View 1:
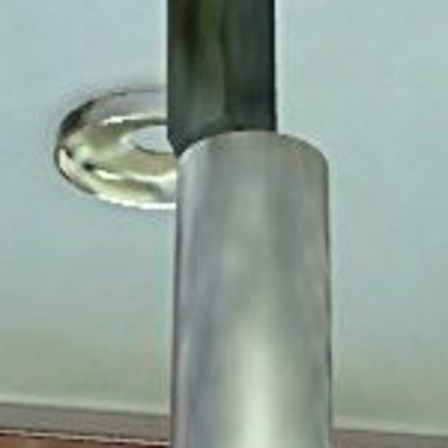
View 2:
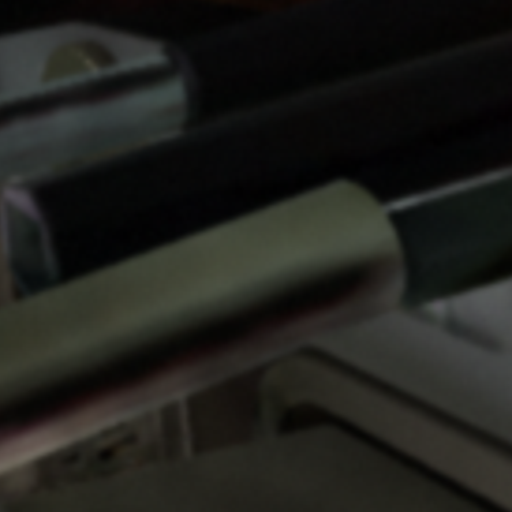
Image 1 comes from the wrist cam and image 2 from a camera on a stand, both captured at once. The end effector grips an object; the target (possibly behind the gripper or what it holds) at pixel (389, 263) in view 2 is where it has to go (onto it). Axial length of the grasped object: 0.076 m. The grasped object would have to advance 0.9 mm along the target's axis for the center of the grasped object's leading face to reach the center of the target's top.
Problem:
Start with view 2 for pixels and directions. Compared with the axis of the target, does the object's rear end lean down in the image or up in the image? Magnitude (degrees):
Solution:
down, 4.7 deg

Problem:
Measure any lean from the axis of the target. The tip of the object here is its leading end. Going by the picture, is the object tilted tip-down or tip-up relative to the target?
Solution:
tip-up

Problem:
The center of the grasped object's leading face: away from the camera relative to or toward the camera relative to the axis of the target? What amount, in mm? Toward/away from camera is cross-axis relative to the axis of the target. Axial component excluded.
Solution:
away, 2.3 mm

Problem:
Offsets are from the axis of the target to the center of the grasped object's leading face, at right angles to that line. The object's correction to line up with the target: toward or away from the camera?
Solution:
Toward

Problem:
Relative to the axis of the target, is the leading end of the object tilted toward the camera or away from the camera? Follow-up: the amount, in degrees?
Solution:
toward, 1.3 deg

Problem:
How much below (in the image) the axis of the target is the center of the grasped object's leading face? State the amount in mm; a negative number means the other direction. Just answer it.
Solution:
-2.1
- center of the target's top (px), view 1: (221, 150)
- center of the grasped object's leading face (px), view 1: (252, 169)
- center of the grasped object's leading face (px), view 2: (360, 247)
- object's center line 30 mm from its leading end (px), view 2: (65, 363)
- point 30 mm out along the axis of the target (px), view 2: (85, 353)
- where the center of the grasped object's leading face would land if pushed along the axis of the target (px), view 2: (368, 244)
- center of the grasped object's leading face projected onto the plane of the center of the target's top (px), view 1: (252, 159)

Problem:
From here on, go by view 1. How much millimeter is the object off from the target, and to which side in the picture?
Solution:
2.6 mm to the right

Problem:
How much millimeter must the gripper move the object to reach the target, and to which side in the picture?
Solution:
2.6 mm to the left
